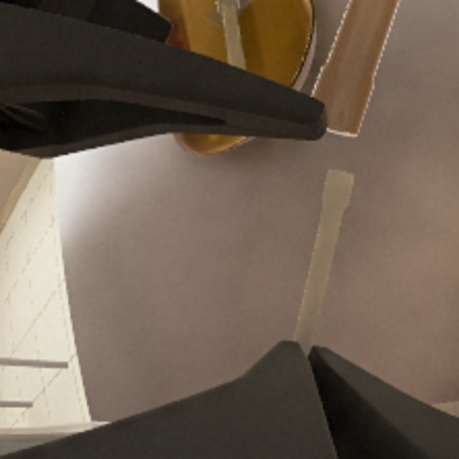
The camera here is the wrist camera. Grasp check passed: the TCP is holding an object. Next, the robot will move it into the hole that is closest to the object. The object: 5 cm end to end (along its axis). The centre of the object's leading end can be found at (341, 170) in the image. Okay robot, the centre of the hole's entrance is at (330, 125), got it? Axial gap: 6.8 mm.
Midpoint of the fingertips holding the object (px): (296, 376)
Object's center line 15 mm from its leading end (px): (320, 263)
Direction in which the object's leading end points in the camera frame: [0.21, -0.97, -0.13]
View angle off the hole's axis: 81°
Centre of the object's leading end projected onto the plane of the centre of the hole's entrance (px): (354, 129)
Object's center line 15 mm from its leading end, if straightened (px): (314, 263)
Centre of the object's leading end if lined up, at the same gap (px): (318, 165)
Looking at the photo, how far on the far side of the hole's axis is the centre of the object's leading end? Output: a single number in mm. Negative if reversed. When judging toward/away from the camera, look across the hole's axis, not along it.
-3.4
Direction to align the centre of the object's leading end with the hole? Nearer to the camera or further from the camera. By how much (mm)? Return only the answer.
3.4 mm further
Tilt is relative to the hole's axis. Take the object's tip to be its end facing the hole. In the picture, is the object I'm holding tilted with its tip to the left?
Yes
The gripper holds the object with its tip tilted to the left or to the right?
The tip is tilted to the left.
